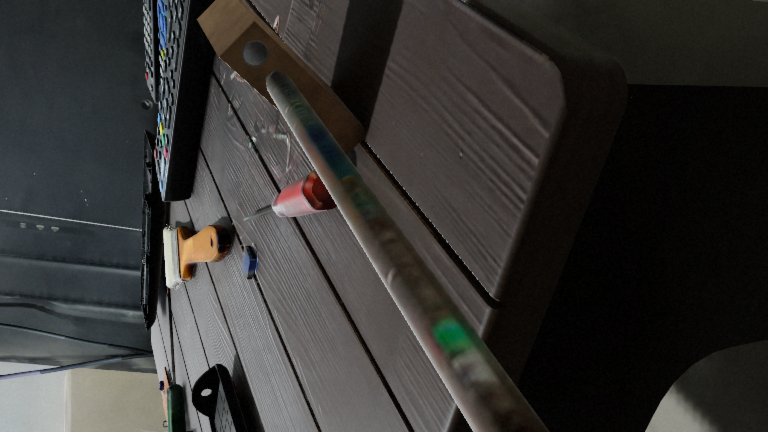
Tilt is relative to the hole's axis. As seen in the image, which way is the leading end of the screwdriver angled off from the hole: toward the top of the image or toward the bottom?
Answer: bottom
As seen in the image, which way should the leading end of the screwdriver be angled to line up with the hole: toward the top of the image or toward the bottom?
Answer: top
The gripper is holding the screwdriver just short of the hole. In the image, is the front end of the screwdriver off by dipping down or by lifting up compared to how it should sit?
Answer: down
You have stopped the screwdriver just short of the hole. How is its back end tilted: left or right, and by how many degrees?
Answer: Left, 4°
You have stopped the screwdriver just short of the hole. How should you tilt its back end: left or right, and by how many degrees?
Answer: Right, 4°
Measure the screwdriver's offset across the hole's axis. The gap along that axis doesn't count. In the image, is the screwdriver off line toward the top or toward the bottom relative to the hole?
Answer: Toward the top
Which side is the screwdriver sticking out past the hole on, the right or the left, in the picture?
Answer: left
